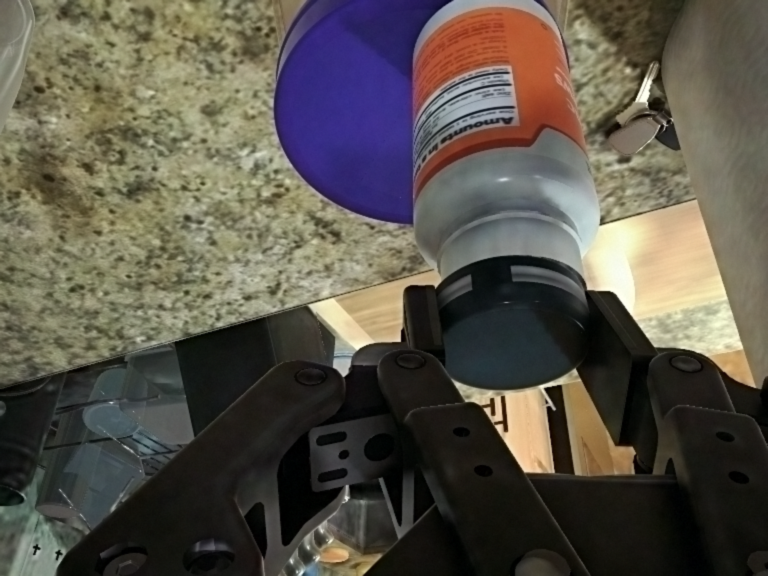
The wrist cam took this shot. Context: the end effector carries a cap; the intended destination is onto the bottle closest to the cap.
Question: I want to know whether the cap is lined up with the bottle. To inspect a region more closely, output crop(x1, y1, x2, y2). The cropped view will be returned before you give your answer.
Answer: crop(380, 150, 710, 480)
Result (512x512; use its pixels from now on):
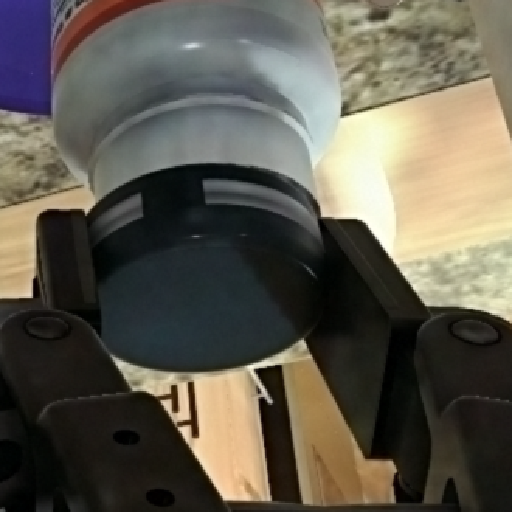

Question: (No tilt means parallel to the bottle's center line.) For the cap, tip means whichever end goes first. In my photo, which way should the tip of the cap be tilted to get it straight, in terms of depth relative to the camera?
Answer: Toward the camera

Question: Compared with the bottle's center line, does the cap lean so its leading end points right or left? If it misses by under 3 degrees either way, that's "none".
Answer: none
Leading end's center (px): (194, 241)
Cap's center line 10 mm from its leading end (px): (200, 292)
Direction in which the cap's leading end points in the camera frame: [0.01, -0.78, 0.63]
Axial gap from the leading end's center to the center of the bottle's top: 1.6 mm
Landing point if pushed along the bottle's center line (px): (193, 233)
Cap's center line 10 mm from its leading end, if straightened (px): (199, 293)
